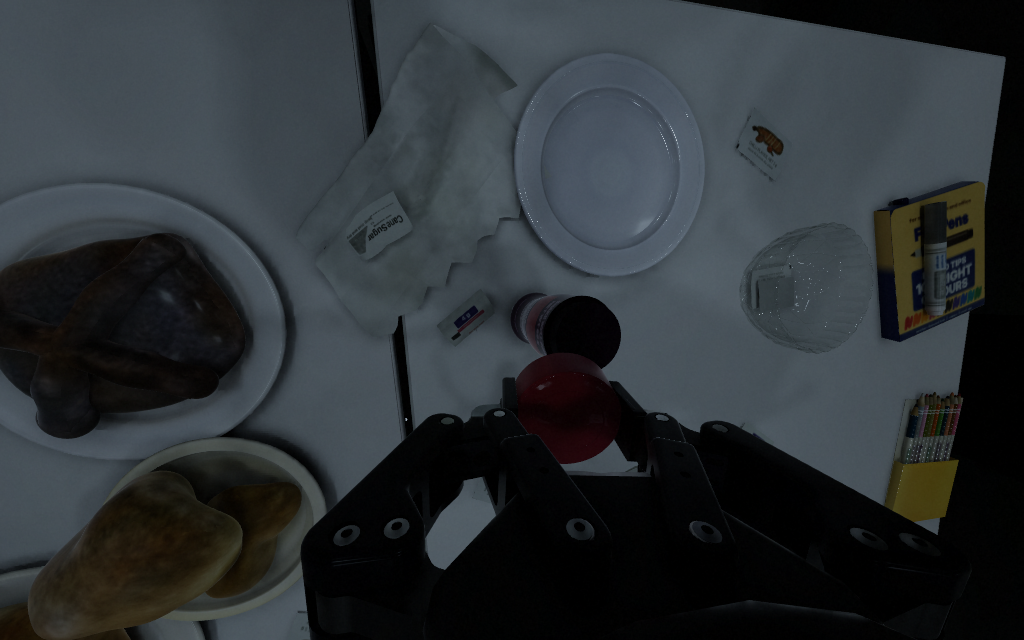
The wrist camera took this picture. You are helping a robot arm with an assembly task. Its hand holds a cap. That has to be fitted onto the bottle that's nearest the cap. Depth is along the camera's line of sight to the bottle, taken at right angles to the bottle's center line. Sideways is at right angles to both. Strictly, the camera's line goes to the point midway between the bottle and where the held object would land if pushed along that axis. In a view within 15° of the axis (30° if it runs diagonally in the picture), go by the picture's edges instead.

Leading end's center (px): [560, 396]
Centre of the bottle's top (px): [589, 338]
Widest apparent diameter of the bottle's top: 71 px
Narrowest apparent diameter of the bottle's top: 64 px
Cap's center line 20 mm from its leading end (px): [567, 421]
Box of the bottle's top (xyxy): [555, 302, 621, 373]
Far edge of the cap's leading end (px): [598, 419]
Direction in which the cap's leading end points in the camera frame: [0.00, -0.32, 0.95]
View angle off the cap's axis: 33.8°
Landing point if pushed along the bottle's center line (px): [544, 382]
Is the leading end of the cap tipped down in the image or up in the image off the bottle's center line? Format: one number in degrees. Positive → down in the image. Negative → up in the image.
-17.3
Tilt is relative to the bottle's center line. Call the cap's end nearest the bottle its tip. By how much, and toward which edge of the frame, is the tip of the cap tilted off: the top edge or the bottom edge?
17.3° toward the top edge
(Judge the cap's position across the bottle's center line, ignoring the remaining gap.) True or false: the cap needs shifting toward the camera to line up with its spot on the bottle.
False
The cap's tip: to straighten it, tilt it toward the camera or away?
Toward, by 4.9°.
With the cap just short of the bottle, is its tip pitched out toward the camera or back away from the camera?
Back away from the camera
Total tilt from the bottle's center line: 17.9°
